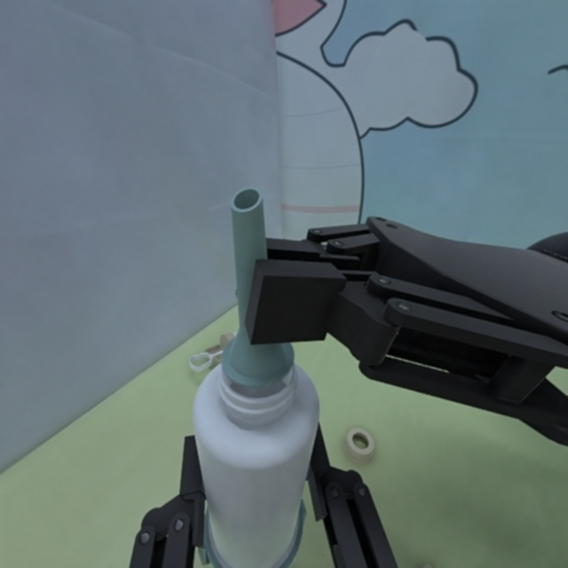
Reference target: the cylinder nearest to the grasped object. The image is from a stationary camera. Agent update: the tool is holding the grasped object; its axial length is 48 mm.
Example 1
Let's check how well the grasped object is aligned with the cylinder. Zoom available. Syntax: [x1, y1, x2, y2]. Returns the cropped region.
[100, 90, 420, 410]
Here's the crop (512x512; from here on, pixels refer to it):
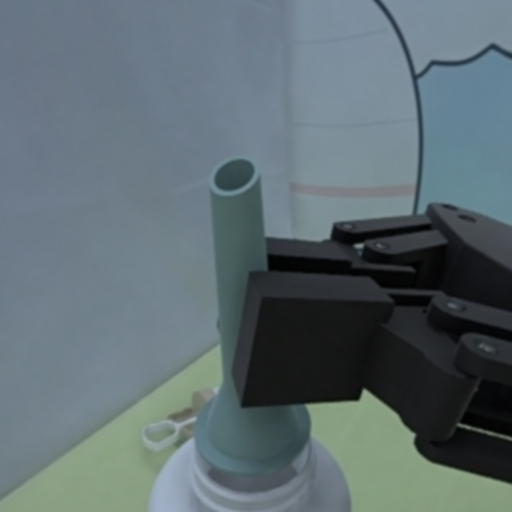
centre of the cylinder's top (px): (253, 444)
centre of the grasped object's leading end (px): (253, 426)
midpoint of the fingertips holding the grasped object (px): (215, 314)
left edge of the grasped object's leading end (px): (194, 430)
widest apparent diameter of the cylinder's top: 124 px
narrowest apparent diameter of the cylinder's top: 96 px
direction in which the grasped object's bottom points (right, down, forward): [0.00, 0.85, 0.53]
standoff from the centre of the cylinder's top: 4.7 mm
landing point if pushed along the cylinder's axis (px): (253, 444)
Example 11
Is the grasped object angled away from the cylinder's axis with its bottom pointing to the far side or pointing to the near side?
far side
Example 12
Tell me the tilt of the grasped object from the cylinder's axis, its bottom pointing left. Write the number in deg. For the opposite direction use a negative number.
-3
